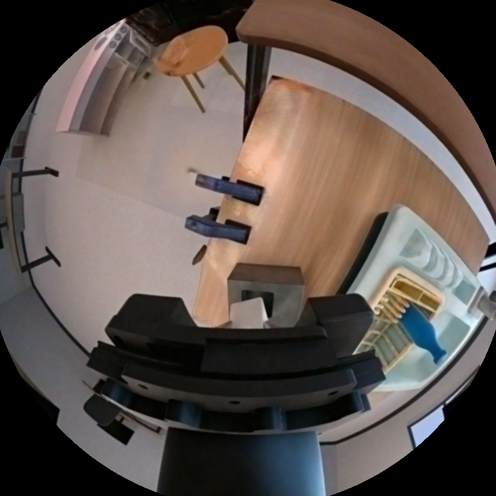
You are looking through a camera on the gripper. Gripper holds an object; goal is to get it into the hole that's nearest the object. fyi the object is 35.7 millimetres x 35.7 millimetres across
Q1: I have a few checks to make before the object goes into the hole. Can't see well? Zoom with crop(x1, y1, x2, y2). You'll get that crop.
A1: crop(210, 260, 310, 360)
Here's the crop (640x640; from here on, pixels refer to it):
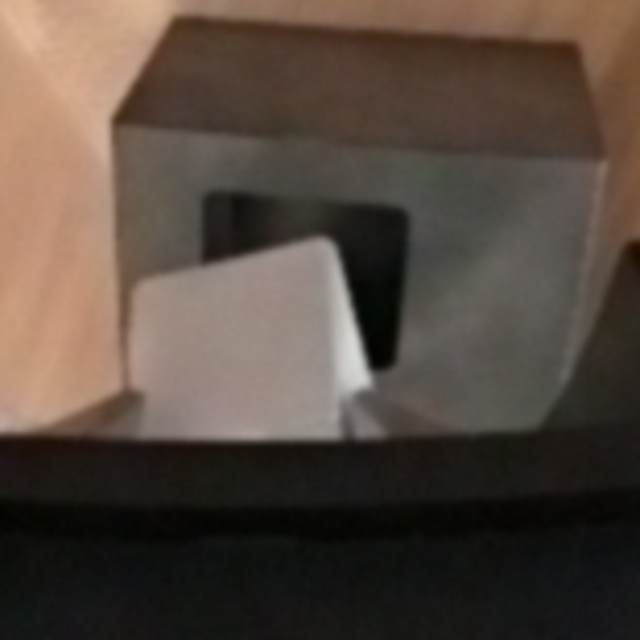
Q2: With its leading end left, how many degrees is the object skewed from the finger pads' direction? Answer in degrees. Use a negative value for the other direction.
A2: 1
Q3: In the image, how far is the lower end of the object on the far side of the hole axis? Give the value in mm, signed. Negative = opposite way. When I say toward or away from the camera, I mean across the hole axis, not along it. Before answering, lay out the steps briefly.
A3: Leading end at (256, 348), hole at (302, 285)
Gap along the axis ≈ 16.4 mm
Pushed straight in, it lands at (270, 295)
Its miss has a component of 17.0 px away from the camera
Scale that way ≈ 4.34 px/mm
Offset = 17.0 / 4.34 = 3.9 mm
So: 3.9
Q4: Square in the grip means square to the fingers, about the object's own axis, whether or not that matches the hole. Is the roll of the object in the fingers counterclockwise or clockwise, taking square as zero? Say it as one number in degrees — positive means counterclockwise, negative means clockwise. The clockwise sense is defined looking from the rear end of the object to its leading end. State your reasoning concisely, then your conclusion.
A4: Across its leading end, its midline runs from (158, 370) to (356, 323)
Square in the fingers, that would run from (154, 348) to (358, 346)
So it's rolled about 14° counterclockwise
So: 14
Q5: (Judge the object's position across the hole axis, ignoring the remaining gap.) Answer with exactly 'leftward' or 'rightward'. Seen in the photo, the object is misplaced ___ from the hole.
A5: leftward
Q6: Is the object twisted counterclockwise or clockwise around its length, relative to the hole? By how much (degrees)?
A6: Counterclockwise, 17 deg
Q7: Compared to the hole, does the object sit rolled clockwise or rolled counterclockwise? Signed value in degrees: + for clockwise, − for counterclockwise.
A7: -17
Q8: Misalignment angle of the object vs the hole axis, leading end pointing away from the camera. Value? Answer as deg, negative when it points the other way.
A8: 14
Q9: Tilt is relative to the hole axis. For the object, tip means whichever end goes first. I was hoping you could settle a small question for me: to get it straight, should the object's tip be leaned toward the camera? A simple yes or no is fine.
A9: Yes
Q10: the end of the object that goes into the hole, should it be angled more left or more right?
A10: right
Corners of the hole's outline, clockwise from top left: (202, 188), (411, 207), (395, 372), (203, 352)
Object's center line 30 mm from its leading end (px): (258, 432)
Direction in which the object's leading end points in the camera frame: [0.00, -0.08, 1.00]
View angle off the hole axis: 35 deg
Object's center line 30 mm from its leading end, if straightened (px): (225, 464)
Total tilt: 16 deg
